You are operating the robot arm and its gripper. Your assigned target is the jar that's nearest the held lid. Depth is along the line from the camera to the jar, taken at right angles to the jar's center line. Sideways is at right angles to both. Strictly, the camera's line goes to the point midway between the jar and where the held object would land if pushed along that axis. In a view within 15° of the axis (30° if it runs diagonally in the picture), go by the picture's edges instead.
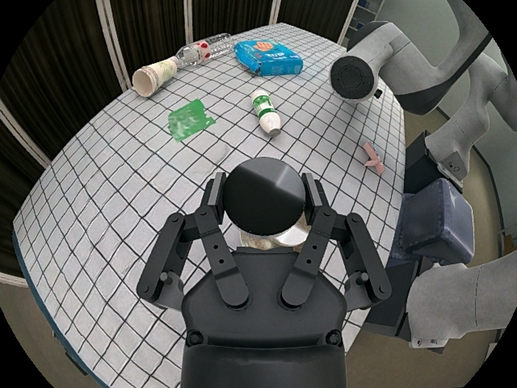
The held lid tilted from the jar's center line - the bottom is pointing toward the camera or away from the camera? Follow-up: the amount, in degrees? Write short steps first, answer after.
Bottom at [263, 200]
10 mm back along its center line: [264, 196]
If it were straight, that would be at [265, 195]
The difference has a component of 1.4 px toward the camera
At about 1.17 px/mm, that's 1.4 / 1.17 = 1.2 mm
Its tail end leans asin(1.2 / 10) = 7° that way, so its bottom points away from the camera
=> 7° away

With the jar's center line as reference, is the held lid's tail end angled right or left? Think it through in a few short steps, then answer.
Bottom at [263, 200]
10 mm back along its center line: [264, 196]
If it were straight, that would be at [265, 195]
The difference has a component of 0.9 px left
At about 1.3 px/mm, that's 0.9 / 1.3 = 0.7 mm
Its tail end leans asin(0.7 / 10) = 4° that way, so its bottom points right
=> Left

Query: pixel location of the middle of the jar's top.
[290, 218]

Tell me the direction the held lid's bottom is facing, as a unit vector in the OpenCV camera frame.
[0.00, 0.37, 0.93]

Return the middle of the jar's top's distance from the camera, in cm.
19.5 cm

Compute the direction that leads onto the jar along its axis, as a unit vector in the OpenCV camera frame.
[-0.13, 0.43, 0.89]

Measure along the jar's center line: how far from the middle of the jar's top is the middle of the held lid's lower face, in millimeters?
33.9 mm

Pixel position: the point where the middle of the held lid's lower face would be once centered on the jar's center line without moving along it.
[301, 206]

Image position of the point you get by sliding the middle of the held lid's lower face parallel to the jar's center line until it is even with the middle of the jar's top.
[258, 214]
